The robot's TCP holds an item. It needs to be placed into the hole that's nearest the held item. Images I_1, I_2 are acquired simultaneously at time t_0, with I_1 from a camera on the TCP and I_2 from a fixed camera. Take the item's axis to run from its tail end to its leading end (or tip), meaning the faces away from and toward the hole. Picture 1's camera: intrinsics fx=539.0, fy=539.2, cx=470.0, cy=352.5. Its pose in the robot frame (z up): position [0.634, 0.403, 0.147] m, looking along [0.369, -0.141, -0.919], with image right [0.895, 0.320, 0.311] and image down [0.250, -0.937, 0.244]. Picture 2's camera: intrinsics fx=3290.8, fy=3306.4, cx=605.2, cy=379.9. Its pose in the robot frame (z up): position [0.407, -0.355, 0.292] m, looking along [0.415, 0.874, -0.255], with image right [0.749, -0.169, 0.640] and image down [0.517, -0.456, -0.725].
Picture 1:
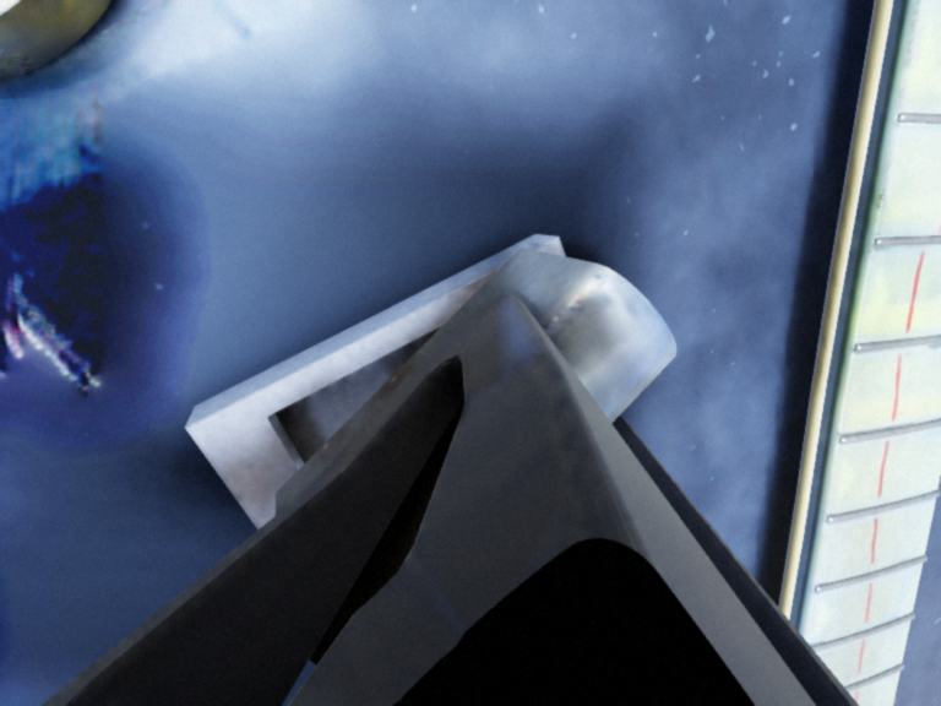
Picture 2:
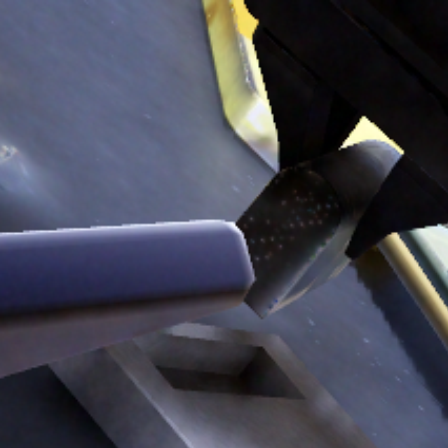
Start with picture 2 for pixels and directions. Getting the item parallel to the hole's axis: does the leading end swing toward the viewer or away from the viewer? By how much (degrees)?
Toward, 0.8°
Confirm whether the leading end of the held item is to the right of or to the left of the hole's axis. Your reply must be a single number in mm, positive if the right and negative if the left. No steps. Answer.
-5
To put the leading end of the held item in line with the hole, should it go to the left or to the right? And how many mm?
Right, 5 mm
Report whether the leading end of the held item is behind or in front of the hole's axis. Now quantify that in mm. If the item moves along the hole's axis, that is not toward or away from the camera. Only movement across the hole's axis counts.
Behind, 3 mm
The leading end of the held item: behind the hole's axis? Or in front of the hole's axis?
Behind
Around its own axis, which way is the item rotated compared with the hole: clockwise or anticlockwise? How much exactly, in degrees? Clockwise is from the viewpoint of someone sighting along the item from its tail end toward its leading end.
Anticlockwise, 18.5°
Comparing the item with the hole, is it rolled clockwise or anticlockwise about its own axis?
Anticlockwise
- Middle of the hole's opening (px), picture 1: [413, 388]
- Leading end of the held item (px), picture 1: [433, 402]
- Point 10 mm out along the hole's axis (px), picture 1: [423, 401]
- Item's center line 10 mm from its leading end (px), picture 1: [447, 422]
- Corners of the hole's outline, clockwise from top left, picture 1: [263, 418], [514, 288], [543, 361], [310, 490]
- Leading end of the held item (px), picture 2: [272, 272]
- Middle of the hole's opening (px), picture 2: [219, 367]
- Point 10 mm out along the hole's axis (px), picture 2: [244, 337]
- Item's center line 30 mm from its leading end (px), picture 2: [348, 182]
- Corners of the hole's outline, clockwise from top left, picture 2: [121, 328], [262, 346], [312, 403], [173, 388]
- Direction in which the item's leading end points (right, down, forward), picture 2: [-0.64, 0.72, 0.27]
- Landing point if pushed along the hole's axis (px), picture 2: [207, 350]
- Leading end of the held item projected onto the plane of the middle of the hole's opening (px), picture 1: [405, 365]
